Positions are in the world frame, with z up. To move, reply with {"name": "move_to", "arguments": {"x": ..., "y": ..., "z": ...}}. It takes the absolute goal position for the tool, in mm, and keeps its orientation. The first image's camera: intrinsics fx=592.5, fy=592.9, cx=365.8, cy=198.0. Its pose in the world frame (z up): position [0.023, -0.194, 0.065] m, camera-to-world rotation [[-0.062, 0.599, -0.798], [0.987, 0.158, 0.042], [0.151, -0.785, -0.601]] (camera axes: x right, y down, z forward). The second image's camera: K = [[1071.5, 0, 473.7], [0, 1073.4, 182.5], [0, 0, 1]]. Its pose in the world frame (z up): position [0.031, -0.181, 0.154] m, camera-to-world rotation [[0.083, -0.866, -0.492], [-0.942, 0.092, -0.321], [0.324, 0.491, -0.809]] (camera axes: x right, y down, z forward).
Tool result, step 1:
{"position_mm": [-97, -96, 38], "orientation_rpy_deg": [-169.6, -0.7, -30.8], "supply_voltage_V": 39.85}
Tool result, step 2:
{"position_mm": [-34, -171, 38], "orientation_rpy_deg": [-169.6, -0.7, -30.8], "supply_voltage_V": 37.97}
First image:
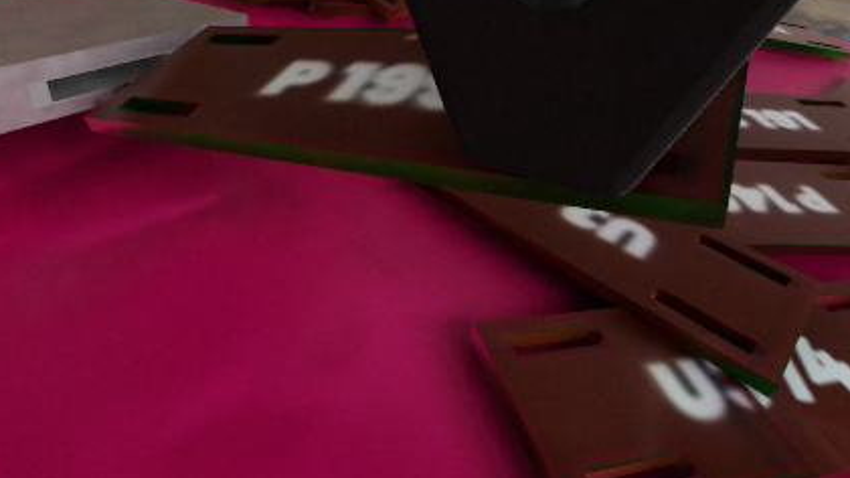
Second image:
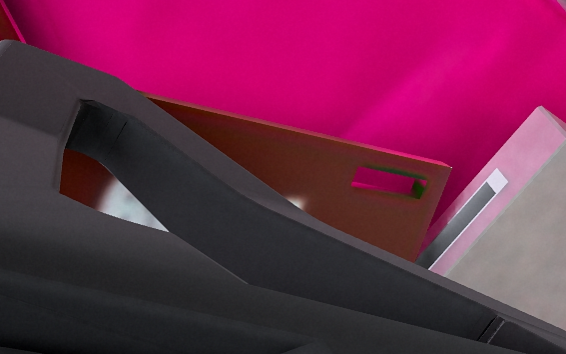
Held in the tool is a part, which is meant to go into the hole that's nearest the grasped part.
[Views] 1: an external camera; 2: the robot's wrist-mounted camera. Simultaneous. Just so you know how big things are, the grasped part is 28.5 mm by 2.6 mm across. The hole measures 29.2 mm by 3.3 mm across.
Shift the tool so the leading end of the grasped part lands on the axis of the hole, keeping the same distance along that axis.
{"name": "move_to", "arguments": {"x": -34, "y": -171, "z": 38}}
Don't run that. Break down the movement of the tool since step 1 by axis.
[63, -75, 0]
